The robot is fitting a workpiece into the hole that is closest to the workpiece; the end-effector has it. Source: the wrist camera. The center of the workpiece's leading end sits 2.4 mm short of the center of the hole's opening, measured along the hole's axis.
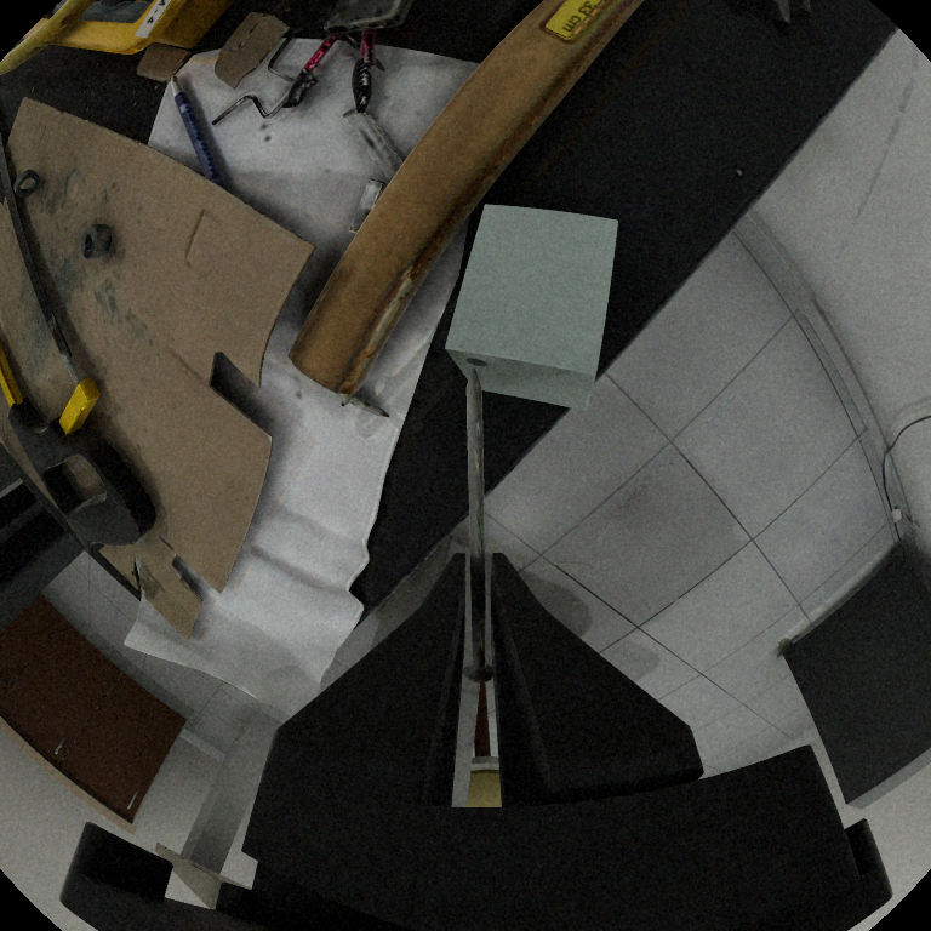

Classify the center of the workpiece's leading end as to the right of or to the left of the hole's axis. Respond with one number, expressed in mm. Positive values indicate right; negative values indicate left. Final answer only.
-0.5
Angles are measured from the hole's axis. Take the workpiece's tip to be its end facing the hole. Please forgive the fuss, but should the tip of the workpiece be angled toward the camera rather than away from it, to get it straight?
No
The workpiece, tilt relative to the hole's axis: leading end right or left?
Left
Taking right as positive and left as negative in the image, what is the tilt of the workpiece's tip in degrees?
-15°
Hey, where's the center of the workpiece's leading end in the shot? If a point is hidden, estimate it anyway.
(473, 368)
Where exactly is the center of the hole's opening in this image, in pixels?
(477, 362)
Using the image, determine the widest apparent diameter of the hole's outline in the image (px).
23 px
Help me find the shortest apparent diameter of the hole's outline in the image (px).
6 px
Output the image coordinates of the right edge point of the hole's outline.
(488, 365)
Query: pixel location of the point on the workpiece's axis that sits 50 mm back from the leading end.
(477, 557)
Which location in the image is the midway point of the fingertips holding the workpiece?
(478, 569)
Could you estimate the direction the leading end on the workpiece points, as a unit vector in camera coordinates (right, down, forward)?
[-0.02, -1.00, -0.08]
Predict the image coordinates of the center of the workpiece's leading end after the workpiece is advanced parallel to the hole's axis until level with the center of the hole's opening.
(475, 359)
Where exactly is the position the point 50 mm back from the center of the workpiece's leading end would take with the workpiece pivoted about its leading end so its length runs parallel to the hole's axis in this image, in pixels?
(428, 557)
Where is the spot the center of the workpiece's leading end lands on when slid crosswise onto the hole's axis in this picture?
(474, 370)
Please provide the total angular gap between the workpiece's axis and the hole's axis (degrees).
16 degrees
